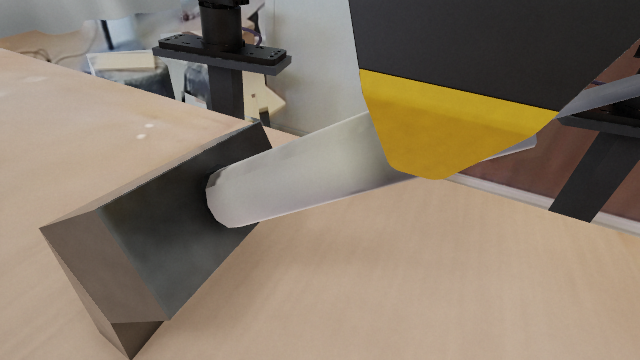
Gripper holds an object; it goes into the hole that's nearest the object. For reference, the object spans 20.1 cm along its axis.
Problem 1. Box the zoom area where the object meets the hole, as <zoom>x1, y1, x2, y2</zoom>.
<zoom>130, 50, 380, 300</zoom>
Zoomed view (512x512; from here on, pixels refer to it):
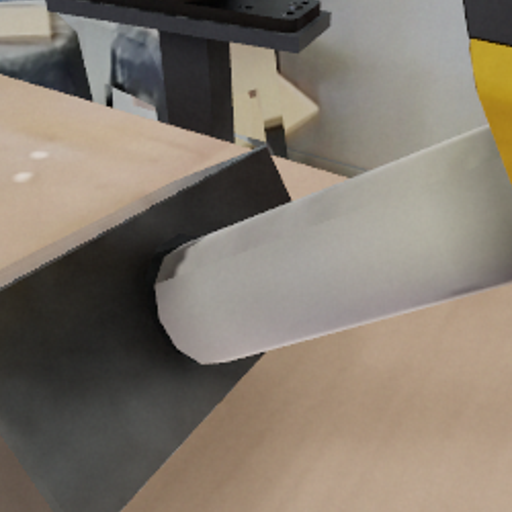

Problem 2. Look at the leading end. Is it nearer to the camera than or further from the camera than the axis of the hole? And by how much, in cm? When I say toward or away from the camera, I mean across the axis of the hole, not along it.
0.0 cm

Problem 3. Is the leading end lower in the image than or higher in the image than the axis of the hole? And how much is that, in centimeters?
lower, 0.2 cm

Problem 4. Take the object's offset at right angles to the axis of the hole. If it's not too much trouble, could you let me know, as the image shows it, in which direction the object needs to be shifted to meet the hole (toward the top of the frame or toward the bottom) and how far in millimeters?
Toward the top of the frame, 2 mm

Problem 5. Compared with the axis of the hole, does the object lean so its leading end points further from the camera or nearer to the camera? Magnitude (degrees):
further, 1.2°

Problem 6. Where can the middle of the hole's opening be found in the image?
(198, 297)

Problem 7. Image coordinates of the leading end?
(203, 303)

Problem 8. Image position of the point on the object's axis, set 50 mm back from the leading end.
(401, 238)

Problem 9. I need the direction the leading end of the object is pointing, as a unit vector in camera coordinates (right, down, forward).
[-0.85, 0.26, 0.46]

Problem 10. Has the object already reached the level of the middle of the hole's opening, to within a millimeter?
yes

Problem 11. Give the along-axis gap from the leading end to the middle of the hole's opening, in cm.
0.1 cm

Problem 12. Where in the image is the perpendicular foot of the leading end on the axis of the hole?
(201, 296)

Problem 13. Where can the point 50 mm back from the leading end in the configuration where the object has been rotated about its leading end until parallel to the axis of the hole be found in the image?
(407, 248)

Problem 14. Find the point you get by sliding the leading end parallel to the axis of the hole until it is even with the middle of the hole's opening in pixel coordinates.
(201, 304)
